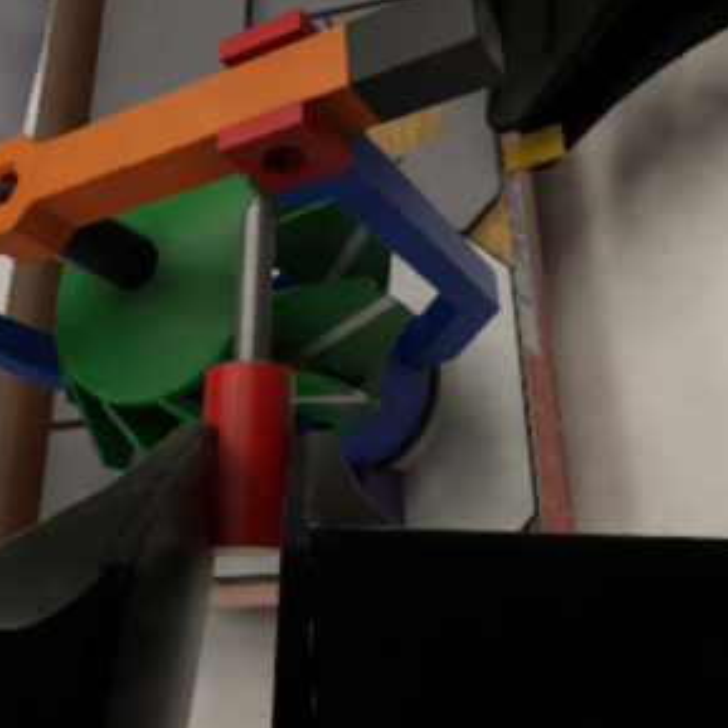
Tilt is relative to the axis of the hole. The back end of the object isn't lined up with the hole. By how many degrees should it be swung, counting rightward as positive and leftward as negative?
+2°
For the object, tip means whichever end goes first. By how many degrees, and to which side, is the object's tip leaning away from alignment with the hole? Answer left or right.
2 degrees, right
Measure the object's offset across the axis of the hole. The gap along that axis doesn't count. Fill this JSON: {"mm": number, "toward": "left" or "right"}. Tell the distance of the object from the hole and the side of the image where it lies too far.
{"mm": 4.9, "toward": "left"}
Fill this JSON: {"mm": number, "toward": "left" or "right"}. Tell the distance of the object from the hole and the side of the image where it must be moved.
{"mm": 4.9, "toward": "right"}
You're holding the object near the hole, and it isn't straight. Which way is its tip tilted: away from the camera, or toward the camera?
toward
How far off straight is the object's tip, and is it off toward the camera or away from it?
3°, toward the camera
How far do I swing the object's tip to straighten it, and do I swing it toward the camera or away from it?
3°, away from the camera
